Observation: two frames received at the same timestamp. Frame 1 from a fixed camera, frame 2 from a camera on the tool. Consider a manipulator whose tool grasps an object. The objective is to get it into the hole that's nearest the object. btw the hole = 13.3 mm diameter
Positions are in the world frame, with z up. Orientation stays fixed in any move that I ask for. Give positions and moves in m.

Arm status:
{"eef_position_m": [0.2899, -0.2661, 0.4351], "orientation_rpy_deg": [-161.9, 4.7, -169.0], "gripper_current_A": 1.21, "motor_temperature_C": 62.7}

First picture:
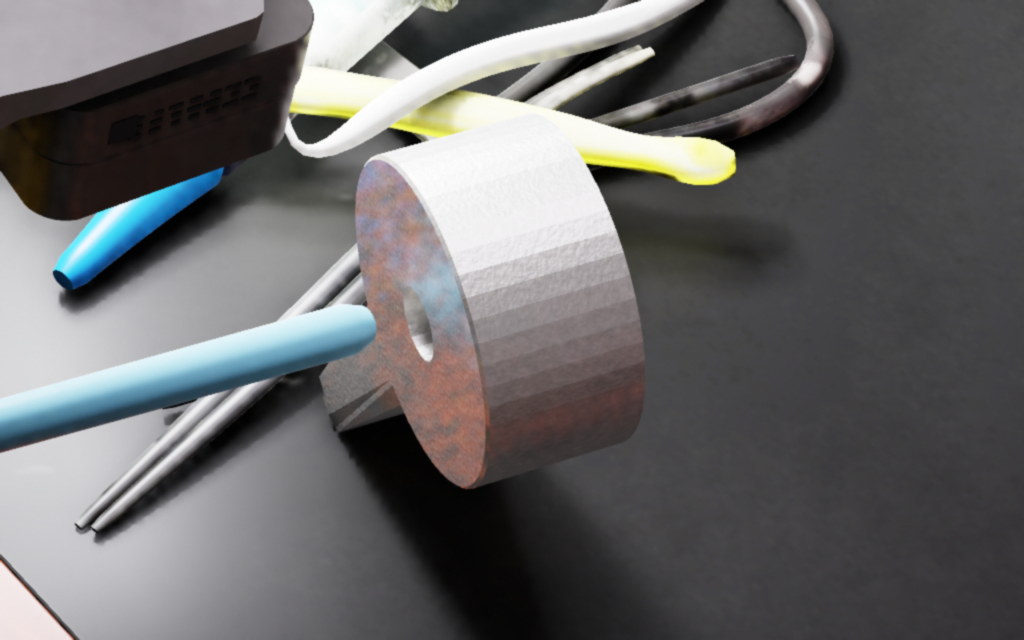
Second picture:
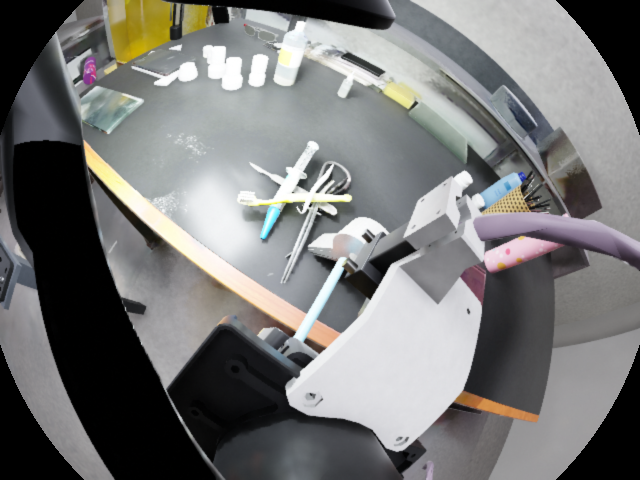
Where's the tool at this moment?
[0.2899, -0.2661, 0.4351]
